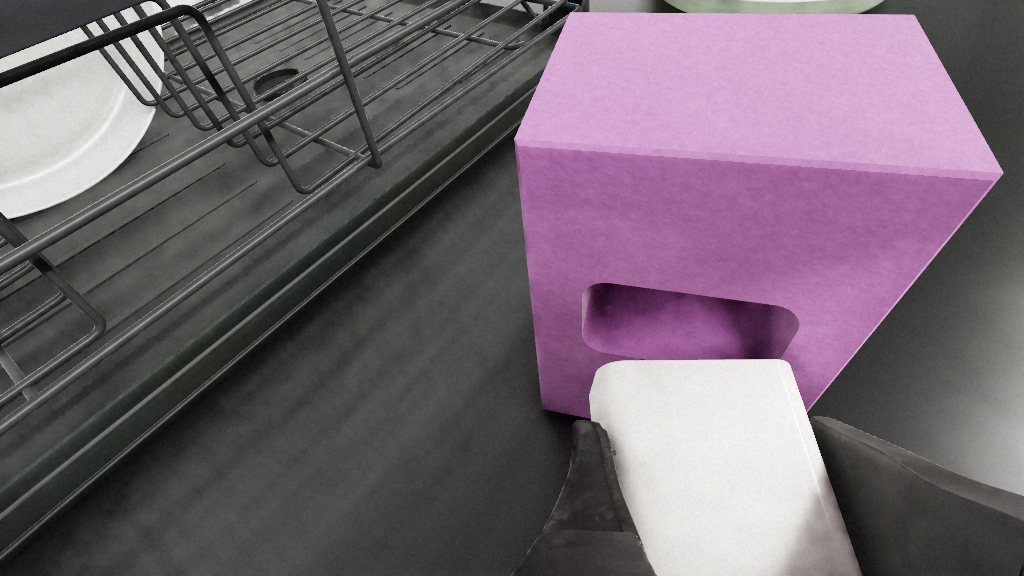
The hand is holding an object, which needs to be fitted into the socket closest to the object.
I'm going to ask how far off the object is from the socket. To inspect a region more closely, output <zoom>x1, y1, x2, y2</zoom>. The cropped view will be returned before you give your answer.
<zoom>500, 166, 910, 576</zoom>
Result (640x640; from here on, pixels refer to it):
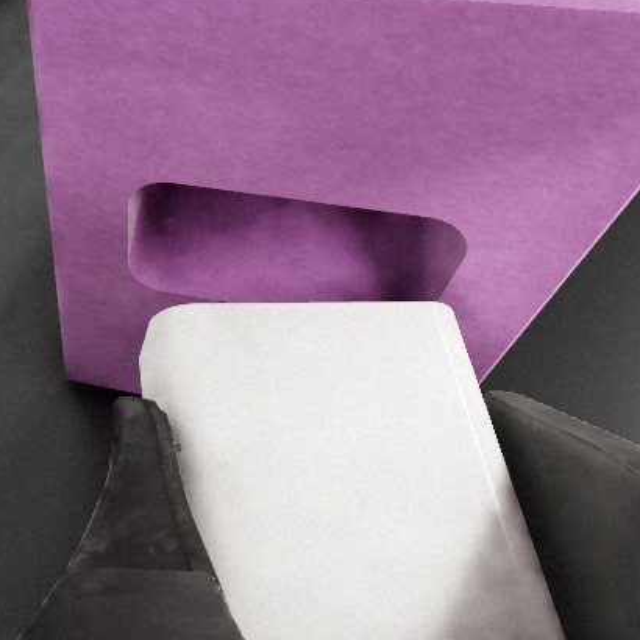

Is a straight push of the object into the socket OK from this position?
Not yet. Swing the object's tail end 13° to the left and 9° nearer to the camera, pivoting on its leading end. Twist it 5° anticlockwise, as seen from its tail end. Shift the object 0.1 cm to the left and 1.2 cm nearer to the camera. Then slide it straight in.

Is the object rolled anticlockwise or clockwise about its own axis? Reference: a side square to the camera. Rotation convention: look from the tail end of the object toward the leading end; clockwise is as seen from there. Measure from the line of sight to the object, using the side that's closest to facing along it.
Clockwise

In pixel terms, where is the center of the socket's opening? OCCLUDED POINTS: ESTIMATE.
[280, 259]

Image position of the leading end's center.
[285, 337]

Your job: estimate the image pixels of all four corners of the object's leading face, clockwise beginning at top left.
[154, 302], [469, 300], [394, 367], [134, 368]

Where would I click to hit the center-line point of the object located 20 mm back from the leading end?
[312, 466]

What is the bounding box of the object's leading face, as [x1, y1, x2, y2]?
[134, 300, 469, 368]

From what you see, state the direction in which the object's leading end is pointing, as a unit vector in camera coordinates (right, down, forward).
[0.00, -0.84, 0.55]

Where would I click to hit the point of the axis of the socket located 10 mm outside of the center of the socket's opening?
[277, 314]

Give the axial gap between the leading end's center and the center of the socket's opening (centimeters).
0.7

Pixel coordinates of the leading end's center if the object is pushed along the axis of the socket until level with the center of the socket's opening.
[287, 302]
